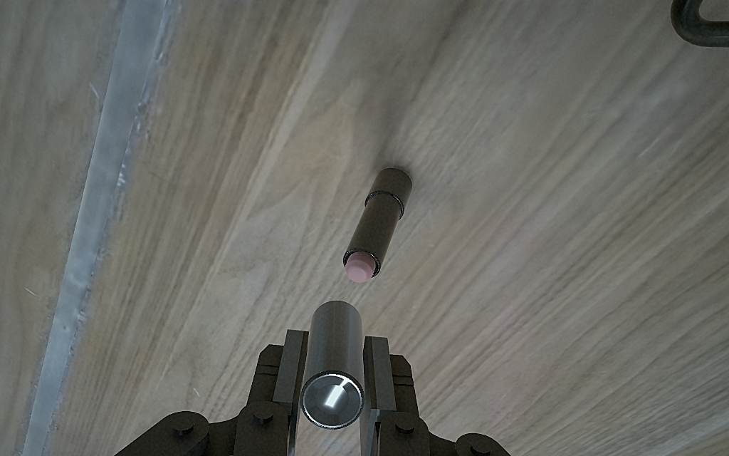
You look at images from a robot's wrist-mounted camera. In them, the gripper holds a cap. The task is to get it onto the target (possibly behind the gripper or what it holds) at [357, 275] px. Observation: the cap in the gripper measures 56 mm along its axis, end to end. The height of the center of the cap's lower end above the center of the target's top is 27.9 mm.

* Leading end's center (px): (336, 324)
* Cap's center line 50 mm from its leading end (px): (333, 390)
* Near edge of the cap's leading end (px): (344, 301)
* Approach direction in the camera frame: [0.25, -0.59, 0.77]
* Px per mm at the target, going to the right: 2.5
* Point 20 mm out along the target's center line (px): (343, 309)
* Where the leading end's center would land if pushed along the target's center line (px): (356, 275)
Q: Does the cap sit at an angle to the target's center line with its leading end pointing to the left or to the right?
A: Left
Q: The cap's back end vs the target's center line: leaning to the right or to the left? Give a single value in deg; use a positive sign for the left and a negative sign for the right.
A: -7
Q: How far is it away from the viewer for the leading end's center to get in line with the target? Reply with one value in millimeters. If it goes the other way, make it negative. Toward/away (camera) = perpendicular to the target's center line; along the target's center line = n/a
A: 0
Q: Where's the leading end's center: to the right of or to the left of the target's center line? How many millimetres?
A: 0 mm
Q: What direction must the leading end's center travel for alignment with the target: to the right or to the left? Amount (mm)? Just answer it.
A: 0 mm
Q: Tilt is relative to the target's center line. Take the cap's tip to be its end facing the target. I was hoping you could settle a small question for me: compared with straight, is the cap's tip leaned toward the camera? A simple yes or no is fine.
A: No
